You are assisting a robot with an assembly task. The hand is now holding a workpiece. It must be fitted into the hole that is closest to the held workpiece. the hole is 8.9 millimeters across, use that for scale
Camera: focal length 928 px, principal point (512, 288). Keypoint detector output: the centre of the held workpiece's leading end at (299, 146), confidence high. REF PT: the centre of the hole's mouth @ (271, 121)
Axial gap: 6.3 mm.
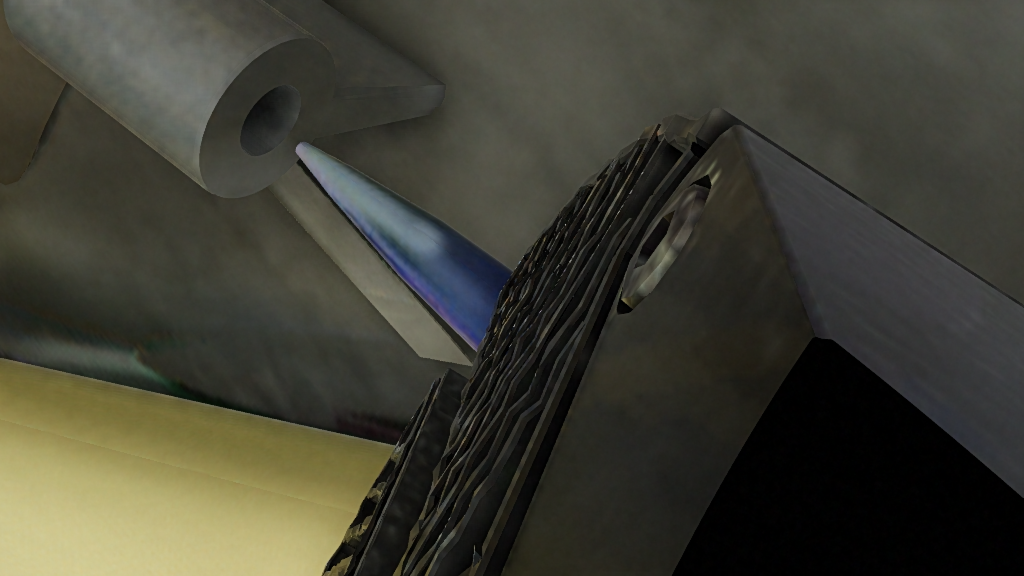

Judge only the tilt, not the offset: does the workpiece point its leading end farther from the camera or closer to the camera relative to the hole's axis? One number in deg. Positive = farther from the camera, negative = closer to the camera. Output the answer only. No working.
-1

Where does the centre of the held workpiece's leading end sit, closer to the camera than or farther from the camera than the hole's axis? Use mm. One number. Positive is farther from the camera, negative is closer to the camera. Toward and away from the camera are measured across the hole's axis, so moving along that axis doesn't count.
-3.4

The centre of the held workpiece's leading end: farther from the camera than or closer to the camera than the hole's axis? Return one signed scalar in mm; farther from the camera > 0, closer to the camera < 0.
-3.4

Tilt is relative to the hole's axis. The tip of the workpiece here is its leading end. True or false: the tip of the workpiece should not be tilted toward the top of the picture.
True

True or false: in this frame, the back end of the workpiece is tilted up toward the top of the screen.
False

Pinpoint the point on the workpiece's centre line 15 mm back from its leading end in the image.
(405, 235)

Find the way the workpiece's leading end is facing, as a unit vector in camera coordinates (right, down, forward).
[-0.75, -0.62, 0.22]

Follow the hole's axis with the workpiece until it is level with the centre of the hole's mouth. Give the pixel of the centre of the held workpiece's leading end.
(255, 113)

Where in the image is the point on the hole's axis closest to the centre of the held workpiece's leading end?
(314, 152)
